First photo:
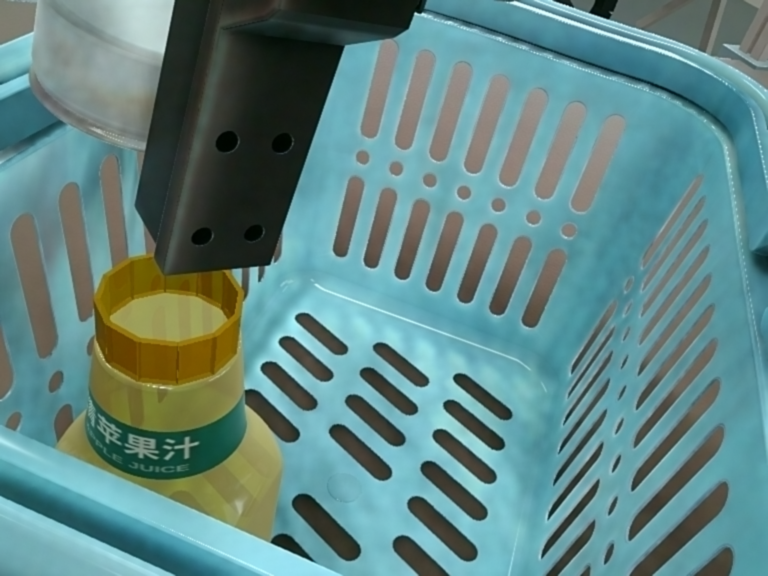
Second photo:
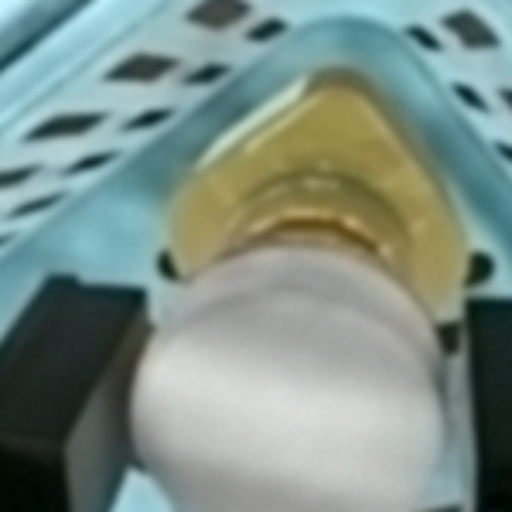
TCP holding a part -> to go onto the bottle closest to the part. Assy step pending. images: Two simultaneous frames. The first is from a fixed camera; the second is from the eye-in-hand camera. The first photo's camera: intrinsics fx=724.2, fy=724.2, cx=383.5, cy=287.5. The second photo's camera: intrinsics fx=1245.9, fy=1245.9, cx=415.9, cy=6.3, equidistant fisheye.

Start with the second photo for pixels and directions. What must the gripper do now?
Tilt the part's rear end 3.1° to the right and 9.0° toward the top of the picture, pivoting on its leading end. Move the part 1 mm to the left and 6 mm toward the bottom of the picture. Then guide it straight on.
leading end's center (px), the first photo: (145, 100)
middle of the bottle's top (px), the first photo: (171, 295)
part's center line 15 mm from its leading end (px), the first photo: (160, 22)
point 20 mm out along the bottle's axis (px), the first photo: (173, 224)
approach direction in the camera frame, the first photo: [-0.20, 0.76, 0.62]
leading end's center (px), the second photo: (299, 373)
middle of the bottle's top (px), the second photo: (306, 320)
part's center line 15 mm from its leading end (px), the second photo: (287, 427)
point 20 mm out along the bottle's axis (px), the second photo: (301, 353)
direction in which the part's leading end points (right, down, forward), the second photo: [0.00, -0.16, 0.99]
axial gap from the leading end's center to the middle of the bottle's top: 49 mm
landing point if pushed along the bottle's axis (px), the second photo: (311, 289)
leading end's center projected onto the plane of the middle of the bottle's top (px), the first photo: (146, 298)
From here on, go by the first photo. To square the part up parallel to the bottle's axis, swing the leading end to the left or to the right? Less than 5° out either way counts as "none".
right
